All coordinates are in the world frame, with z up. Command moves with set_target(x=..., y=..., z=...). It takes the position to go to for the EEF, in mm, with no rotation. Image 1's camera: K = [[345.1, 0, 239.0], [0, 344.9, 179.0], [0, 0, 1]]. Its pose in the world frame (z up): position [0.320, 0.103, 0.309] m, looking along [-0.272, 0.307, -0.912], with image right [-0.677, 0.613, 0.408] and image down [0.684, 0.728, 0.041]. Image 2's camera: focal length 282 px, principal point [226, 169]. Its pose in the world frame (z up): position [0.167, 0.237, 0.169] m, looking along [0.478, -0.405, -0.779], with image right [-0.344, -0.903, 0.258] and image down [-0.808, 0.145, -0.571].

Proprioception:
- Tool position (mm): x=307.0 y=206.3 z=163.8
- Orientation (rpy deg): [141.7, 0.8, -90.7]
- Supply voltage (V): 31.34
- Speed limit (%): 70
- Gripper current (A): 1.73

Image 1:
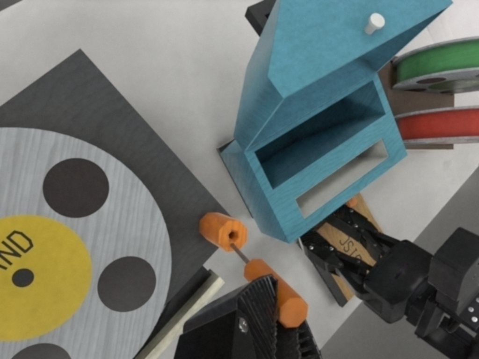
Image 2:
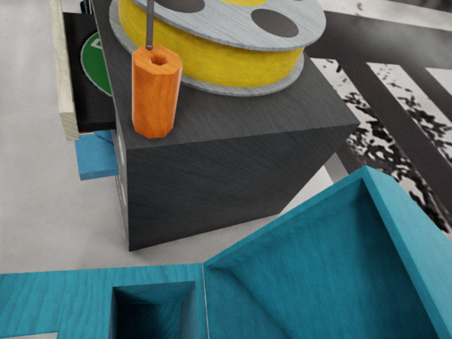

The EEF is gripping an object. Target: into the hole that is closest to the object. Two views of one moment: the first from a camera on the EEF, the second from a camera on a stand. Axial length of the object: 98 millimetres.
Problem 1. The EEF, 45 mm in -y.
set_target(x=307.0, y=161.3, z=163.8)

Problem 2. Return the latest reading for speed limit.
70%

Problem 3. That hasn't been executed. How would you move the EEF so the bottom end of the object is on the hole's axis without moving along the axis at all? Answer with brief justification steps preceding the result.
Now at x=307.0 y=206.3 z=163.8
Move by x=-5.0 y=-3.1 z=0.0
x: 307.0 - 5.0 = 302.0
y: 206.3 - 3.1 = 203.2
z: 163.8 + 0.0 = 163.8
=> set_target(x=302.0, y=203.2, z=163.8)
